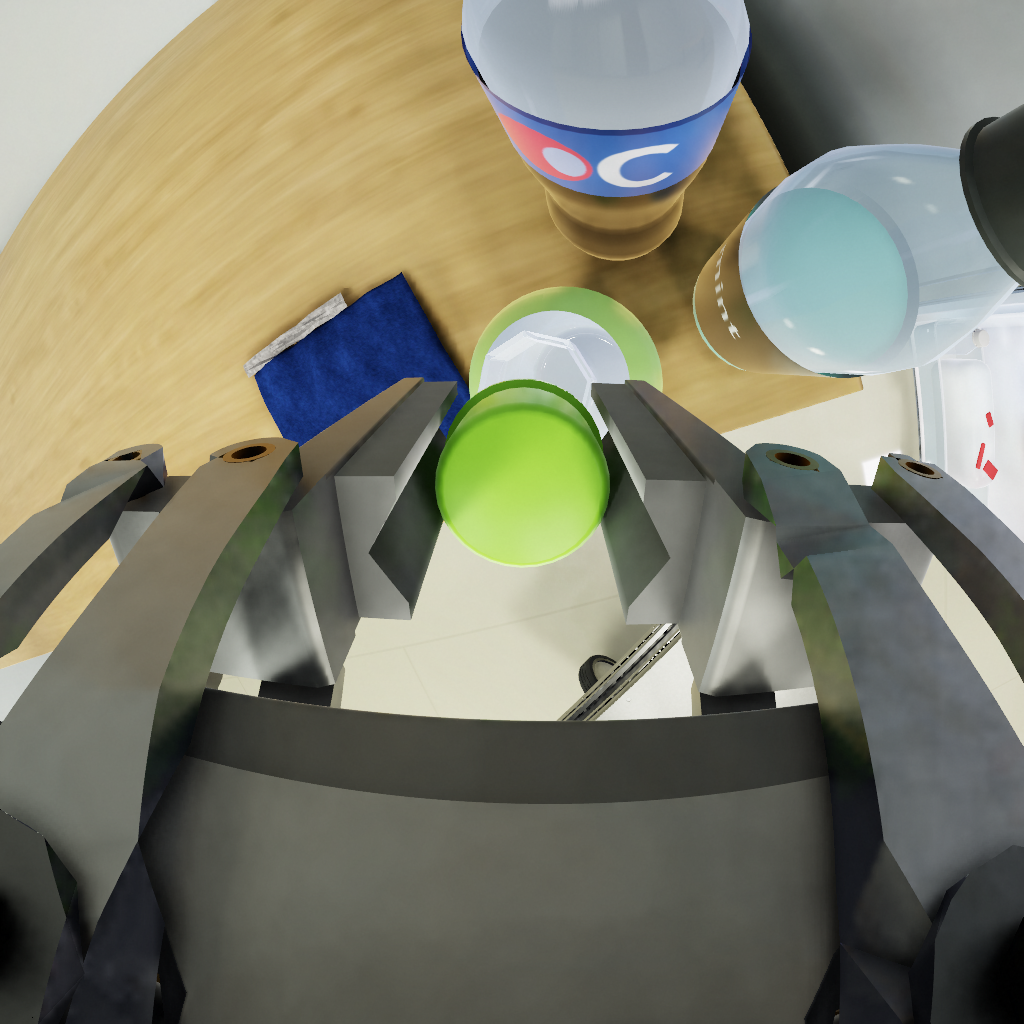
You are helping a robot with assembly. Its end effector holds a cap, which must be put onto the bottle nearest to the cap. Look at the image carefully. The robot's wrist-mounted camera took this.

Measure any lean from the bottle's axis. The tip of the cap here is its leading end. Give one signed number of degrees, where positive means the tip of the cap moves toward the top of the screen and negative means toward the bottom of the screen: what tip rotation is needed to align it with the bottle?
-5.4

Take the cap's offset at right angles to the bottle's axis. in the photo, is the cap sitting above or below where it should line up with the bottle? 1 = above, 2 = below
2

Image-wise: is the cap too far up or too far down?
Too far down

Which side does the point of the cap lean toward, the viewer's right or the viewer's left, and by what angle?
The viewer's left, 9.5°
